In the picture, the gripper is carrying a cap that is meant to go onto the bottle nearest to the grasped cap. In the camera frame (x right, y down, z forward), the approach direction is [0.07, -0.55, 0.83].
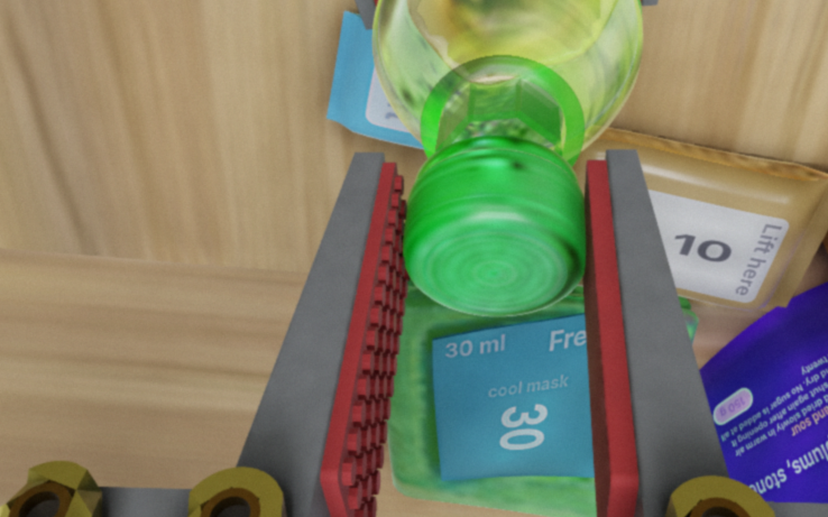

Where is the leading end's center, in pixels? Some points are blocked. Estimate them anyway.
[496, 191]

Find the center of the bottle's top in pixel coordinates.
[500, 168]

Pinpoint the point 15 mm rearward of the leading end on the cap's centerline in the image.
[494, 262]

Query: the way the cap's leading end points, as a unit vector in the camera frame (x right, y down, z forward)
[0.05, -0.77, 0.63]

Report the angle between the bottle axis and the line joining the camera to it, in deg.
30.9°

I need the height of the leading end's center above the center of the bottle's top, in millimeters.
11.4 mm

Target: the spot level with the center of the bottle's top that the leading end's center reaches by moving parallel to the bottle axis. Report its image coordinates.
[498, 158]

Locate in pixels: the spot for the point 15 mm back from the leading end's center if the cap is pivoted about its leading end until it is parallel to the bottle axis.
[493, 242]

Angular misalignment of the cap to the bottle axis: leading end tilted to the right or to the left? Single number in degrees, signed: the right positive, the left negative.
-1.2

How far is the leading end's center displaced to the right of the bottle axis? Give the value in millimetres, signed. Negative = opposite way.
-0.4

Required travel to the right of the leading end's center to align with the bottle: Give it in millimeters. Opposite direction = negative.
+0.4

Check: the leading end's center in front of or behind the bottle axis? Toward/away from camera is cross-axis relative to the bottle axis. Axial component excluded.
in front

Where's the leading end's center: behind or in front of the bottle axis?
in front

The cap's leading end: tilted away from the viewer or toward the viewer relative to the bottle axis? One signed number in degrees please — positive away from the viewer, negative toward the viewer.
-16.8
